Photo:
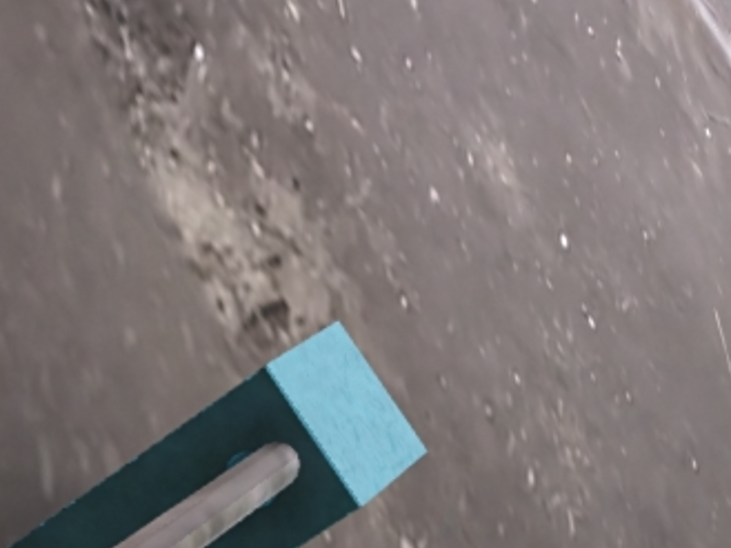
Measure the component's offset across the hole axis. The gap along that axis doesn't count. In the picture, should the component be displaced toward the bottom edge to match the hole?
Yes

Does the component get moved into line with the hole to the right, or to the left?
left
